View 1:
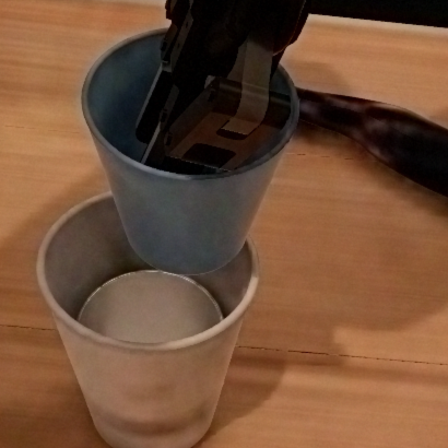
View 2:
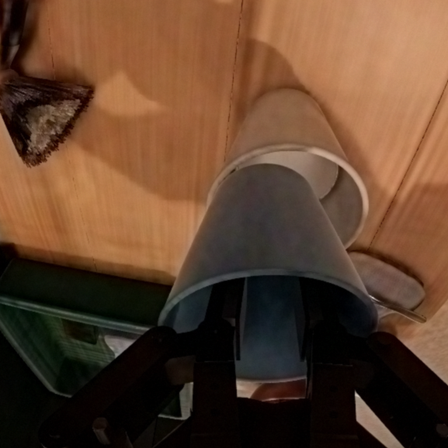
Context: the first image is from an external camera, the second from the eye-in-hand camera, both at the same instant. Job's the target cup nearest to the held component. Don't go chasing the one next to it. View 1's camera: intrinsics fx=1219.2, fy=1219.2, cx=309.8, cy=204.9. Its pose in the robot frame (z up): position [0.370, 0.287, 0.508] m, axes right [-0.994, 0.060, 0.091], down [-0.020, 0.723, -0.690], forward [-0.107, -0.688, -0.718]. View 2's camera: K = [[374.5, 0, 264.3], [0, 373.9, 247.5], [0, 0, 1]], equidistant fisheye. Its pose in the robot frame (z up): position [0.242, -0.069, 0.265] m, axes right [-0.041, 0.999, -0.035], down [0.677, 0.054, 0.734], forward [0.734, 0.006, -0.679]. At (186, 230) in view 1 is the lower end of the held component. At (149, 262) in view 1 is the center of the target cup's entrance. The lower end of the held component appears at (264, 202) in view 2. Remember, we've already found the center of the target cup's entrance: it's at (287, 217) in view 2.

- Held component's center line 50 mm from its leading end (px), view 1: (190, 151)

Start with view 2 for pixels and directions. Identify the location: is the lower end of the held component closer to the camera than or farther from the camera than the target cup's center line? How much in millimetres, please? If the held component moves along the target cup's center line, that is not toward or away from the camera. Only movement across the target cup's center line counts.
Closer, 16 mm

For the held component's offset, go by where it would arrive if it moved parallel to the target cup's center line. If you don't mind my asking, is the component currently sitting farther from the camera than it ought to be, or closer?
closer
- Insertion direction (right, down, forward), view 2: [0.04, -0.73, 0.68]

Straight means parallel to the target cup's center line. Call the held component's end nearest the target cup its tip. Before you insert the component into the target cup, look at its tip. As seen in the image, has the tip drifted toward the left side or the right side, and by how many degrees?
The left side, 3 degrees
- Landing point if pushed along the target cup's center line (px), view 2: (264, 194)
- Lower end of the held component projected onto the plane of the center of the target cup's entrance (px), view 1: (186, 240)
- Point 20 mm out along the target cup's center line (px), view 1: (148, 231)

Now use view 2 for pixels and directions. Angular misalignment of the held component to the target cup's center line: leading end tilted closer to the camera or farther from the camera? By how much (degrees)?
0°
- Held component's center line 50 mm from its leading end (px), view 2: (266, 278)
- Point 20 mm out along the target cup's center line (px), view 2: (287, 243)
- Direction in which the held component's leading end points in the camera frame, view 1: [-0.10, 0.65, 0.75]

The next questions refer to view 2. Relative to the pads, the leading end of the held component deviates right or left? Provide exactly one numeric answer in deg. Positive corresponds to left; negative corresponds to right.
2
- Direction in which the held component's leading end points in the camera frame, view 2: [-0.02, -0.73, 0.68]

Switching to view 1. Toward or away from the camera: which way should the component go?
Toward the camera

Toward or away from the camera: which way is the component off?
Away from the camera

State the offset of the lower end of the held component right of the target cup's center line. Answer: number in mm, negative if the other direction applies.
16

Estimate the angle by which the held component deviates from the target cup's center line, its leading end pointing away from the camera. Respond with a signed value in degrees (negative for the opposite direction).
3

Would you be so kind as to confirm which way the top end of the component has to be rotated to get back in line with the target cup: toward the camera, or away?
Away
